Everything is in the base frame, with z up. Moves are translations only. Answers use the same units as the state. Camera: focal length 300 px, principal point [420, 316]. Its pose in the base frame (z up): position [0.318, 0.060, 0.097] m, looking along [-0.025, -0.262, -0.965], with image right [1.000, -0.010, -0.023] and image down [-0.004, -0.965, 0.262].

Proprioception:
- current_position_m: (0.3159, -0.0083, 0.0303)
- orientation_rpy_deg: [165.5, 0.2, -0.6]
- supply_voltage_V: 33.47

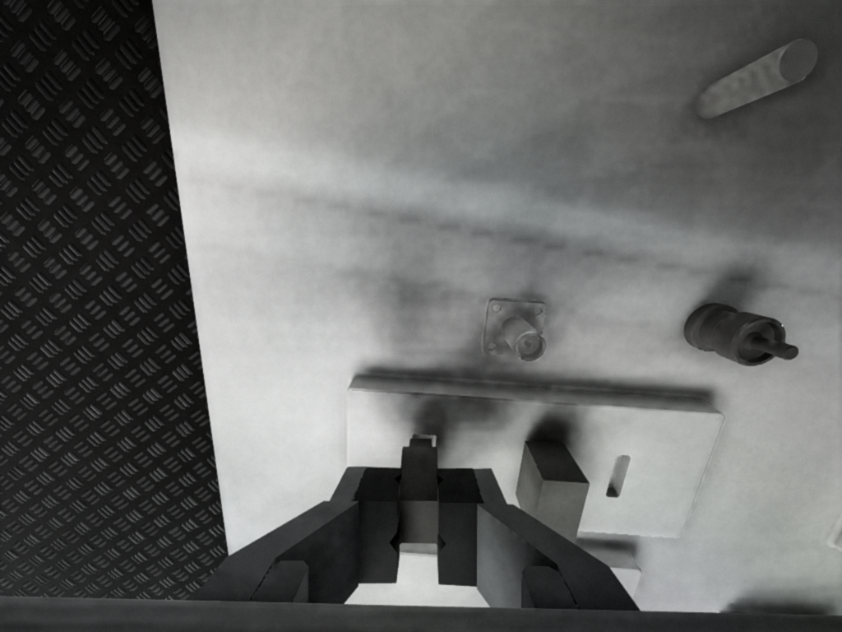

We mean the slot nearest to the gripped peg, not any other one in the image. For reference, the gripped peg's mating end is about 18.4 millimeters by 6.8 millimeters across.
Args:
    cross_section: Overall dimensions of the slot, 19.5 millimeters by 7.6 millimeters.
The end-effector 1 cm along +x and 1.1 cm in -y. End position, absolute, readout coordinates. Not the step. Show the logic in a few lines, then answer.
Now at (0.3159, -0.0083, 0.0303)
Move by (0.0100, -0.0110, 0.0000)
x: 0.3159 + 0.0100 = 0.3259
y: -0.0083 - 0.0110 = -0.0193
z: 0.0303 + 0.0000 = 0.0303
So: (0.3259, -0.0193, 0.0303)
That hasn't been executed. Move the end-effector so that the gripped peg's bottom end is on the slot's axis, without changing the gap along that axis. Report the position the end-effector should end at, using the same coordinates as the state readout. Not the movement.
(0.3163, -0.0086, 0.0303)
